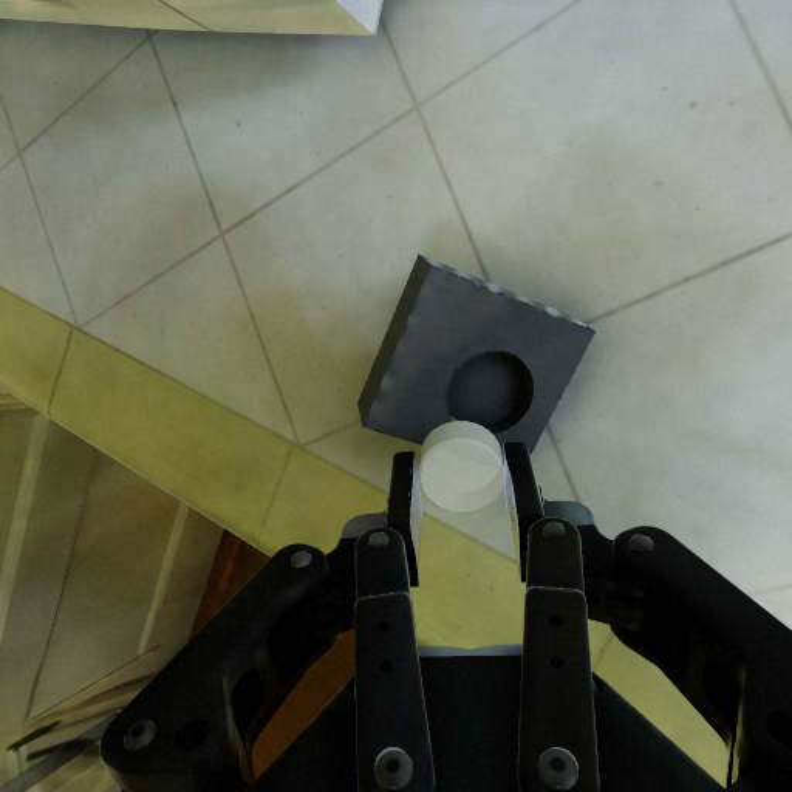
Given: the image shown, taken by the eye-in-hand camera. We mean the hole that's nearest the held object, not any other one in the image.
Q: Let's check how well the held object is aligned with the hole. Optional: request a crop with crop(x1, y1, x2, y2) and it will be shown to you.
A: crop(310, 270, 630, 590)
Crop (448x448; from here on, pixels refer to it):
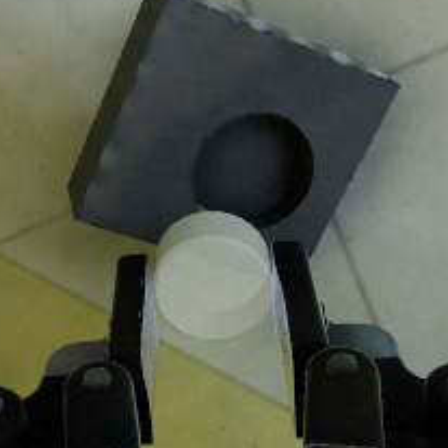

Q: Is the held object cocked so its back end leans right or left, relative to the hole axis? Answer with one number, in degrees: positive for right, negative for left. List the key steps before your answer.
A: Leading end at (211, 263)
10 mm back along its center line: (212, 284)
If it were straight, that would be at (222, 284)
The difference has a component of 10.1 px left
At about 4.35 px/mm, that's 10.1 / 4.35 = 2.3 mm
Its back end leans asin(2.3 / 10) = 13° that way, so its leading end points right
Answer: -13

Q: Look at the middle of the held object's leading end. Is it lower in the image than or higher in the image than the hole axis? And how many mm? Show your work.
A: Leading end at (211, 263), hole at (252, 173)
Gap along the axis ≈ 6.1 mm
Pushed straight in, it lands at (205, 251)
Its miss has a component of 74.9 px down in the image
Scale that way ≈ 3.83 px/mm
Offset = 74.9 / 3.83 = 19.6 mm
Answer: 19.6 mm lower

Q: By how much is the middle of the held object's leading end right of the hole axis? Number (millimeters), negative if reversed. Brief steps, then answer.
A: Leading end at (211, 263), hole at (252, 173)
Gap along the axis ≈ 6.1 mm
Pushed straight in, it lands at (205, 251)
Its miss has a component of 43.2 px left
Scale that way ≈ 4.08 px/mm
Offset = 43.2 / 4.08 = 10.6 mm
Answer: -10.6
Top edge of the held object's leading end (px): (214, 211)
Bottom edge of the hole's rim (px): (249, 231)
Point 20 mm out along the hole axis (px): (279, 208)
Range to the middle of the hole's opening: 19.7 cm
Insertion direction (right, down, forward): [-0.14, -0.37, 0.92]
